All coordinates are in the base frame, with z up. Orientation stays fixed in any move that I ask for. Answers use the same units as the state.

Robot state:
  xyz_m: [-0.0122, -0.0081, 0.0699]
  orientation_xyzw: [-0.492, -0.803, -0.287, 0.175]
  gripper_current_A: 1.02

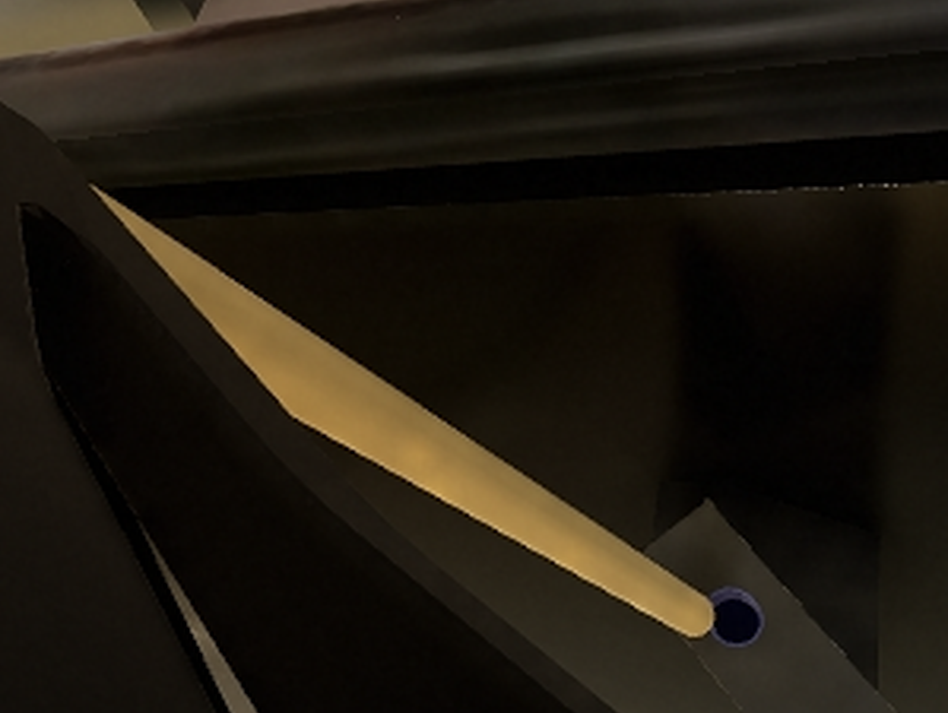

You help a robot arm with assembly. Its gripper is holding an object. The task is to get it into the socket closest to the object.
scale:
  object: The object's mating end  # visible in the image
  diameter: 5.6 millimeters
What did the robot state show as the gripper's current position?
[-0.0122, -0.0081, 0.0699]

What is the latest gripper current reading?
1.02 A
